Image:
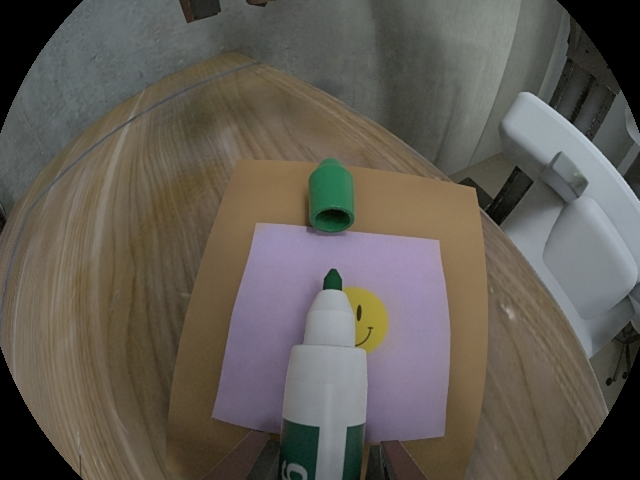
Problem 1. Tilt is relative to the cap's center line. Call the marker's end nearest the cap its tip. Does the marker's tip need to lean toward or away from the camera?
It needs to lean toward the camera.
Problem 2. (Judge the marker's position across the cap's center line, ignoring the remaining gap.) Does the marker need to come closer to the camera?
No.
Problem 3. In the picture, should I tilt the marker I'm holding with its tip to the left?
Yes
